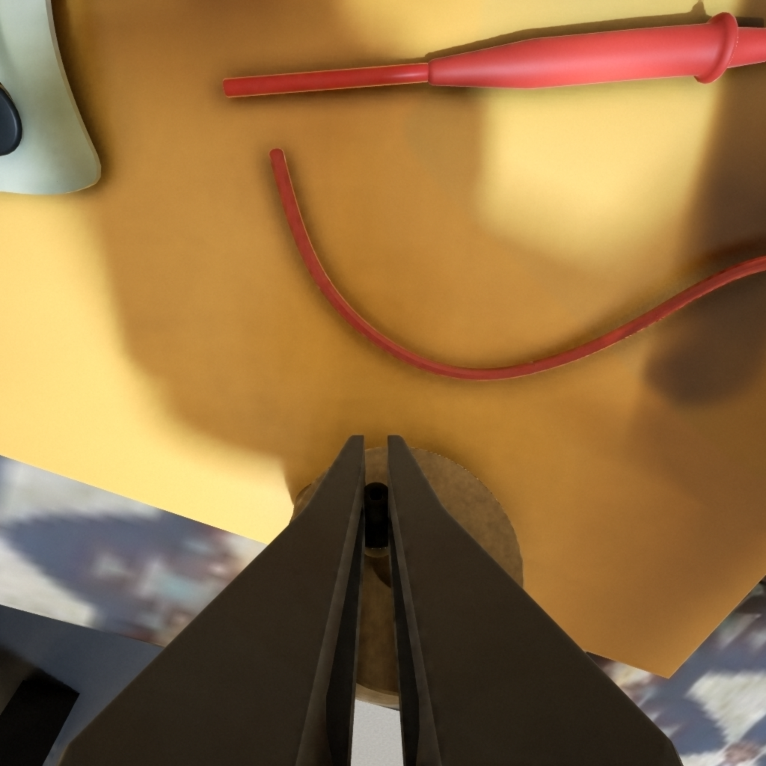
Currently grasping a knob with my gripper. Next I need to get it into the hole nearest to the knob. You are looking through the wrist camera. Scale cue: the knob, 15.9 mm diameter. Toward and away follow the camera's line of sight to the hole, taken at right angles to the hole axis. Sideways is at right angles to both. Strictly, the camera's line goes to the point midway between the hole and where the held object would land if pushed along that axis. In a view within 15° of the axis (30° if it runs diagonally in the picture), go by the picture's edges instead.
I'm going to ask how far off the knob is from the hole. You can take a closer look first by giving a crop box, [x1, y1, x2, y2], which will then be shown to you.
[250, 440, 500, 690]
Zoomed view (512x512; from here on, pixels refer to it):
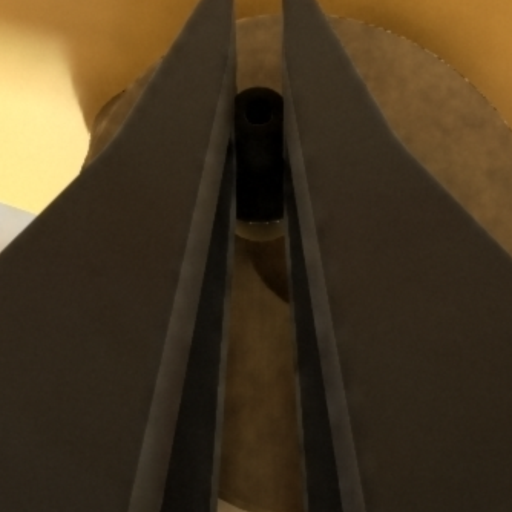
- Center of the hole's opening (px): [323, 229]
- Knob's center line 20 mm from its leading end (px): [258, 115]
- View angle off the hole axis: 21°
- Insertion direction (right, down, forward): [-0.16, 0.60, 0.79]
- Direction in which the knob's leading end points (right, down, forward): [0.01, 0.70, 0.72]
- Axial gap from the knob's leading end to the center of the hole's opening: 3 mm
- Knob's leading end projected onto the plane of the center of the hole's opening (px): [257, 211]
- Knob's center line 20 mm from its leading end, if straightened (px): [289, 137]
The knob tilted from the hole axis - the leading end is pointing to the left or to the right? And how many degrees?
Right, 12°
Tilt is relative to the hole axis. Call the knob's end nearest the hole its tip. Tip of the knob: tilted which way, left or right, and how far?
12° to the right
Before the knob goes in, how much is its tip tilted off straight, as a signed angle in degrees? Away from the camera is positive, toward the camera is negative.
-2°
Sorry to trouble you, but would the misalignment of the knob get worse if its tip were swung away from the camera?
No
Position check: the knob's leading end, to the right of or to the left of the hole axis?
Left
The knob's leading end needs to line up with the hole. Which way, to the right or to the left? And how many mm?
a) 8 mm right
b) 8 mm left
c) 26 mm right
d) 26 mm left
a
